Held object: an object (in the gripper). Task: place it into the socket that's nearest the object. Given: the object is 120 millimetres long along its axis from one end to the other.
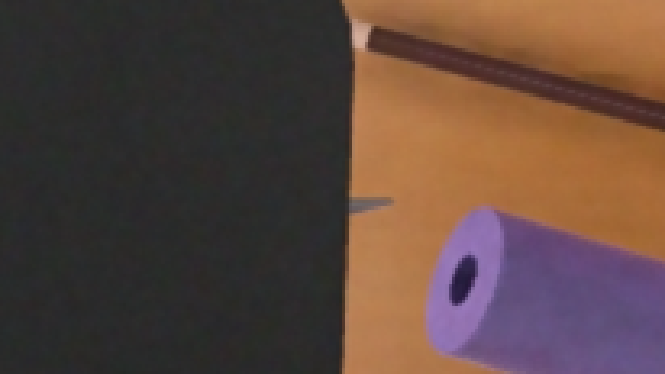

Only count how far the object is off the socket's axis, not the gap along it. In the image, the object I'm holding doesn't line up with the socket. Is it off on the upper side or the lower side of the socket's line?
upper
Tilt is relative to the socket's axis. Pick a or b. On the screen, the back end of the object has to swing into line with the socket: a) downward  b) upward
b
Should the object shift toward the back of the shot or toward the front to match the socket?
Toward the front
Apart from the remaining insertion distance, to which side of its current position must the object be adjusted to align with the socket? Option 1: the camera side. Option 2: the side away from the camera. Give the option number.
1
